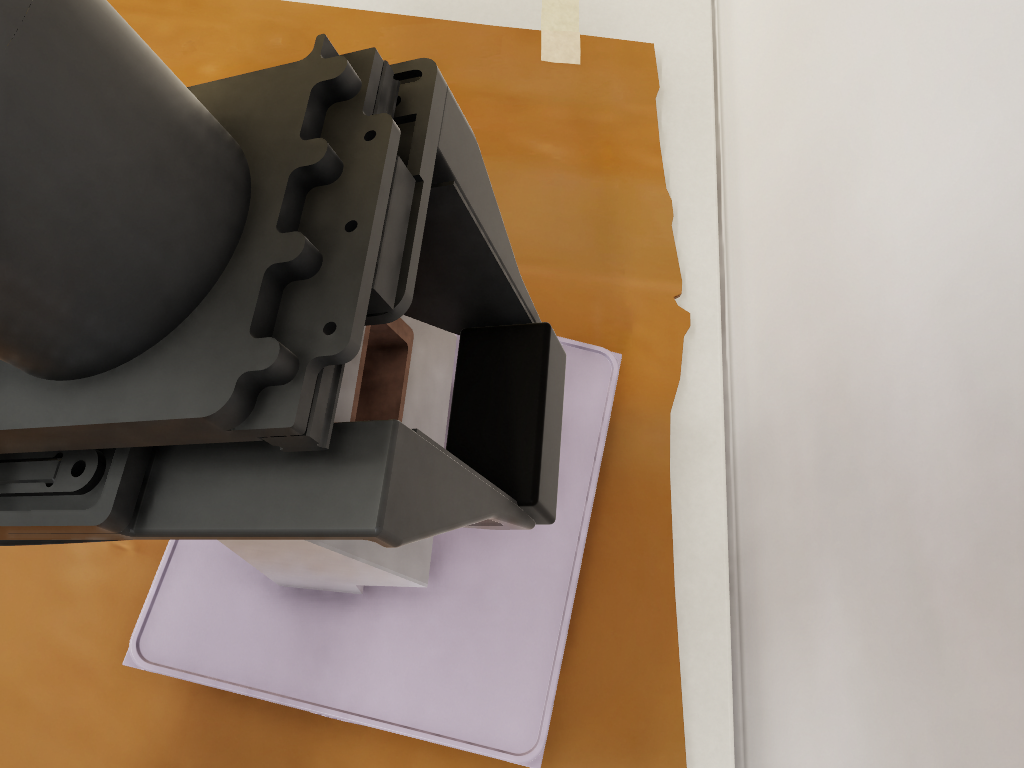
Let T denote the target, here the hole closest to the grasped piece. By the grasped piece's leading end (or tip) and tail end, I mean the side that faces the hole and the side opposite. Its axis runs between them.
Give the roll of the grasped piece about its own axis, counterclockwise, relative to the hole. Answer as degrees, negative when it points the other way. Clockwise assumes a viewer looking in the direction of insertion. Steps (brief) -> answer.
Across its leading end, its midline runs from [450, 515] to [471, 342]
Matched to the hole, that would run from [452, 516] to [470, 341]
So it's rolled about 2° clockwise
So: -2
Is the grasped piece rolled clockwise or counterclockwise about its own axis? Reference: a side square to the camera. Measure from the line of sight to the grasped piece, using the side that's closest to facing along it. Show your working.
Across its leading end, its midline runs from [450, 515] to [471, 342]
Square to the camera, that would run from [464, 518] to [458, 332]
So it's rolled about 22° clockwise
So: clockwise
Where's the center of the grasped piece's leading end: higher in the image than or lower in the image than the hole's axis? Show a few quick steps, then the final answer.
Leading end at [461, 425], hole at [378, 414]
Gap along the axis ≈ 22.9 mm
Pushed straight in, it lands at [386, 428]
Its miss has a component of 14.3 px toward the bottom of the picture
Scale that way ≈ 3.59 px/mm
Offset = 14.3 / 3.59 = 4.0 mm
So: lower
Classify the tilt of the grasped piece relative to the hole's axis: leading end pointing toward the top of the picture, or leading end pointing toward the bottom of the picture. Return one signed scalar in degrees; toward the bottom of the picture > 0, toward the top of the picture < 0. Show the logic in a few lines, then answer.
Leading end at [461, 425]
20 mm back along its center line: [532, 422]
If it were straight, that would be at [531, 421]
The difference has a component of 0.7 px toward the bottom of the picture
At about 3.79 px/mm, that's 0.7 / 3.79 = 0.2 mm
Its tail end leans asin(0.2 / 20) = 1° that way, so its leading end points toward the top of the picture
So: -1
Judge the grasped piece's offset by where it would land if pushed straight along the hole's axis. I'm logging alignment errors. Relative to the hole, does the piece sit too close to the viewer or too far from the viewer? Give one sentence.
It sits too far from the viewer.
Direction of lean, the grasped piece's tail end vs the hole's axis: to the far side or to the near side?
far side
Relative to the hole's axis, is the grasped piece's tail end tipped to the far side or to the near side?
far side
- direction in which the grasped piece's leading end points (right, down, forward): [-0.95, 0.05, 0.31]
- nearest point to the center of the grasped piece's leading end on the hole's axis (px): [454, 410]
